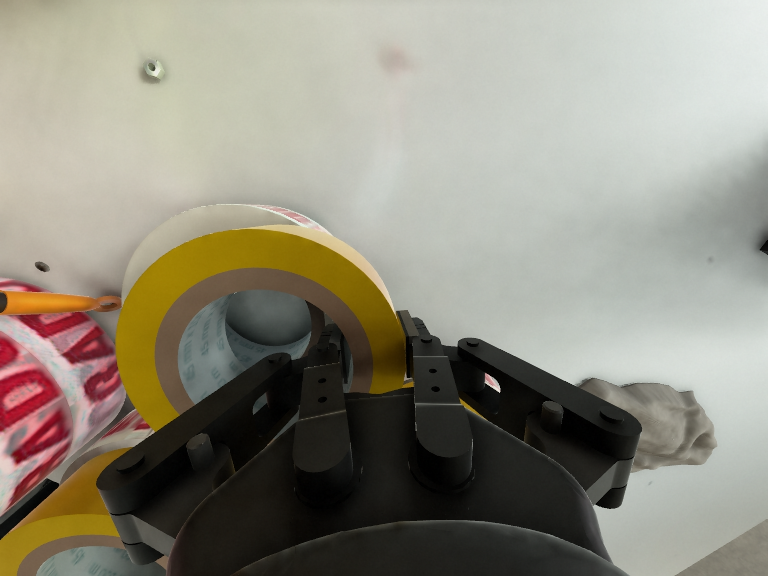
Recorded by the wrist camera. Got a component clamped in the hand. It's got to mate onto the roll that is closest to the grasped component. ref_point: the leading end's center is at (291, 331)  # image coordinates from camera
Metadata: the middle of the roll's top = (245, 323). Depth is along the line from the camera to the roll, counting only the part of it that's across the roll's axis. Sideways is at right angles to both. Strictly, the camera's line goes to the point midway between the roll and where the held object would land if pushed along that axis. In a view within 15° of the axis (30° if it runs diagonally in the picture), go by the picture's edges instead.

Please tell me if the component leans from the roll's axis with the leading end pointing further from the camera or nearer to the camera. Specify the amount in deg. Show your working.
If it were straight, the component would be seen about 30° from end-on
It's seen about 28° from end-on
Its back end leans 30 - 28 = 2° nearer to the camera, so its leading end points further from the camera
So: Further, 2 degrees
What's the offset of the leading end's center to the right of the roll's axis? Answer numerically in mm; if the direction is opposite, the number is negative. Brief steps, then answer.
Leading end at (291, 331), roll at (245, 323)
Gap along the axis ≈ 1.9 mm
Pushed straight on, it lands at (292, 330)
Its miss has a component of 40.5 px to the right
Scale that way ≈ 1.68 px/mm
Offset = 40.5 / 1.68 = 24.1 mm
So: 24.1
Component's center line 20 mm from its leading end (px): (282, 347)
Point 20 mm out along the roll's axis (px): (229, 339)
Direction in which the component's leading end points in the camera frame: [-0.08, -0.27, 0.96]
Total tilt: 1 degree
